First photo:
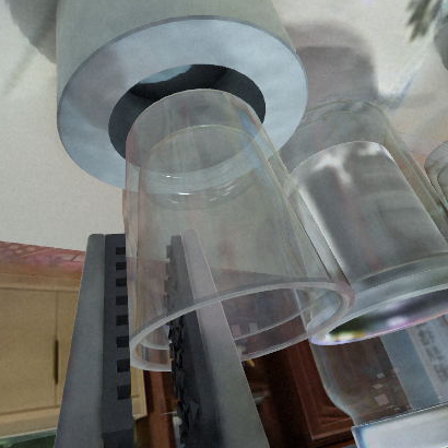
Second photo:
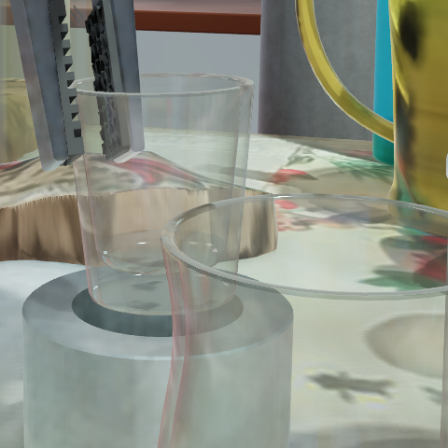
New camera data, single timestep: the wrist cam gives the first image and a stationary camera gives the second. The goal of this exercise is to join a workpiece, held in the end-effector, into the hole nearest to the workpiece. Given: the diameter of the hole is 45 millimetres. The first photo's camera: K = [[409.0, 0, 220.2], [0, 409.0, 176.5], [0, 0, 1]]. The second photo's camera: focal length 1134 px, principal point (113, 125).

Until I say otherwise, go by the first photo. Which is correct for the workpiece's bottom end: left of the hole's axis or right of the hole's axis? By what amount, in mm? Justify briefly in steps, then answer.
Leading end at (193, 138), hole at (189, 126)
Gap along the axis ≈ 3.1 mm
Pushed straight in, it lands at (191, 130)
Its miss has a component of 1.1 px right
Scale that way ≈ 3.47 px/mm
Offset = 1.1 / 3.47 = 0.3 mm
=> Right, 0.3 mm
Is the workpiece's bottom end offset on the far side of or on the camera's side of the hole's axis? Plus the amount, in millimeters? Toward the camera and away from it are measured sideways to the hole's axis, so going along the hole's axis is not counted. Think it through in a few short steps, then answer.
The first photo: leading end at (193, 138), hole at (189, 126)
The second photo: leading end at (162, 295), hole at (157, 304)
Let g be the gap along the axis, d the offset away from the first photo's camera, and s the offset to the right in the first photo
s ≈ 0.3 mm
In the first photo it looks 3.6 mm out along the axis: 0.76 g + 0.65 d = 3.6
In the second photo it looks 2.4 mm out along the axis: 0.94 g - 0.29 d + 0.18 s = 2.4
Solving: g = 3.1 mm, d = 1.9 mm
=> Far side, 1.9 mm
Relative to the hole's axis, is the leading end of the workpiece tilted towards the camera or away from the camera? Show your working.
If it were straight, the workpiece would be seen about 51° from end-on
It's seen about 48° from end-on
Its rear end leans 51 - 48 = 3° towards the camera, so its leading end points away from the camera
=> Away
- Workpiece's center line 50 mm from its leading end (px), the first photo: (235, 307)
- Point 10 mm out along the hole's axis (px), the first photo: (196, 154)
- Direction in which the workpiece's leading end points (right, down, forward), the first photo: [-0.22, -0.78, 0.59]
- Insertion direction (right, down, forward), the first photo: [-0.22, -0.81, 0.54]
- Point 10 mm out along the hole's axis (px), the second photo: (157, 268)
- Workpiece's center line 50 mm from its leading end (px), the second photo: (158, 104)
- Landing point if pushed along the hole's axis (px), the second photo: (162, 306)
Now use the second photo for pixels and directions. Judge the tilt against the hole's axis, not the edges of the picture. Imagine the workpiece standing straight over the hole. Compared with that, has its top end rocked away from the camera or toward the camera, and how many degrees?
Away from the camera, 3 degrees.
